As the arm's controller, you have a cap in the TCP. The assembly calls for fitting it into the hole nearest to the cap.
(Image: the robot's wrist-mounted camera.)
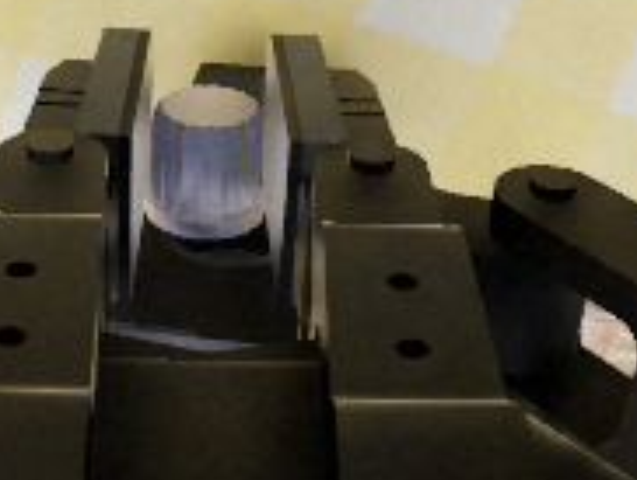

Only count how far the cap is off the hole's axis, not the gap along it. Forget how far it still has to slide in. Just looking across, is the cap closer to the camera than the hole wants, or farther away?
farther away
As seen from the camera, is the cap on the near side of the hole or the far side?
far
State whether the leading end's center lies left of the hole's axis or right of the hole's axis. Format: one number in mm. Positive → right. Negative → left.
-3.9
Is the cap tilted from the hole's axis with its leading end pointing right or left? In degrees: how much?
left, 1°
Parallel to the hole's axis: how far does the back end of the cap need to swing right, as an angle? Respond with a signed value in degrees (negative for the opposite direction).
-1
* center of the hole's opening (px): (232, 225)
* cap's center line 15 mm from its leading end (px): (208, 114)
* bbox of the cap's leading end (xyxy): [145, 179, 264, 239]
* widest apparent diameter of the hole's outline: 127 px
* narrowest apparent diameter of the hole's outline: 65 px
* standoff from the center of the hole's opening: 1.7 mm
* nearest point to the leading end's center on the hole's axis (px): (232, 215)
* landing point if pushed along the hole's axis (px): (204, 218)
